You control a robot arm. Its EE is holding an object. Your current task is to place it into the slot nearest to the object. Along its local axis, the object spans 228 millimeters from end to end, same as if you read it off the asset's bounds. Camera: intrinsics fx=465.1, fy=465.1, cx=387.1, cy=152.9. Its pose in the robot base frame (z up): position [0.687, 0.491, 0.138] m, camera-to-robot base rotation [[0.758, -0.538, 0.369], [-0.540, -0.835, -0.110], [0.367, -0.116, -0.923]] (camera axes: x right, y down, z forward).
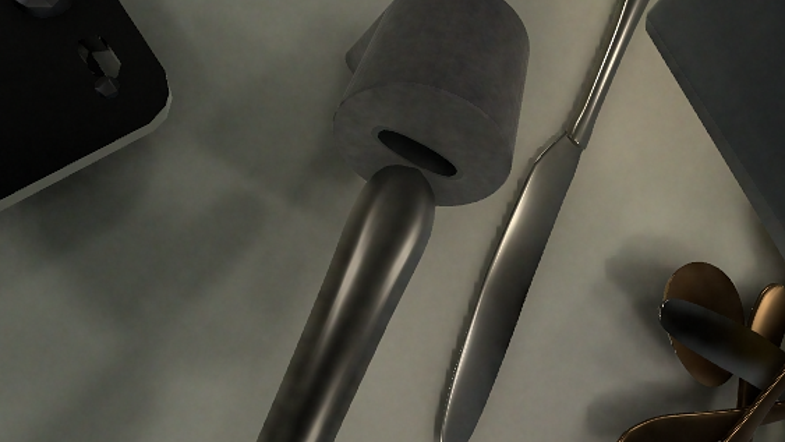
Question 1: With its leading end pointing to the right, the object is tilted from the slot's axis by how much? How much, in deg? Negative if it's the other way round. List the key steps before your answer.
Leading end at (413,172)
30 mm back along its center line: (359,300)
If it were straight, that would be at (370,304)
The difference has a component of 12.7 px to the left
At about 5.67 px/mm, that's 12.7 / 5.67 = 2.2 mm
Its tail end leans asin(2.2 / 30) = 4° that way, so its leading end points to the right
Answer: 4
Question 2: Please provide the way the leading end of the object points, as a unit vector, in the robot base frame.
[0.88, 0.35, -0.33]
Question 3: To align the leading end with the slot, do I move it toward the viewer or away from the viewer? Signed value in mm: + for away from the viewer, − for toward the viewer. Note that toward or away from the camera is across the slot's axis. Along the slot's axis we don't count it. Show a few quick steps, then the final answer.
Leading end at (413,172), slot at (417,153)
Gap along the axis ≈ 3.1 mm
Pushed straight in, it lands at (416,161)
Its miss has a component of 7.6 px away from the viewer
Scale that way ≈ 2.8 px/mm
Offset = 7.6 / 2.8 = 2.7 mm
Answer: -2.7
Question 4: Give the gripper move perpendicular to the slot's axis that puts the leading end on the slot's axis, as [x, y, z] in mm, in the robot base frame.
[0.1, 1.6, 2.2]
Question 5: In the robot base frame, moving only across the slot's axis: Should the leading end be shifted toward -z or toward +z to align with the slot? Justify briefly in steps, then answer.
Move to the right ≈ -0.3 mm, along [0.53, -0.76, 0.37]
Move away from the viewer ≈ -2.7 mm, along [-0.12, -0.50, -0.86]
z: -0.3 × 0.37 + -2.7 × -0.86 = 2.2 mm
Answer: +z
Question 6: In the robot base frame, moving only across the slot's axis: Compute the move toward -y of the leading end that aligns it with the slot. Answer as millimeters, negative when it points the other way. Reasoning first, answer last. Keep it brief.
Move to the right ≈ -0.3 mm, along [0.53, -0.76, 0.37]
Move away from the viewer ≈ -2.7 mm, along [-0.12, -0.50, -0.86]
y: -0.3 × -0.76 + -2.7 × -0.5 = 1.6 mm
Answer: -1.6
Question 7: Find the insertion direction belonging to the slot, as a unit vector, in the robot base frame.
[0.84, 0.41, -0.36]
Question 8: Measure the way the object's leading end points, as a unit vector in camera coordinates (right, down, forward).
[0.35, -0.73, 0.59]
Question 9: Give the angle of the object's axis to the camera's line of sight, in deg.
55°
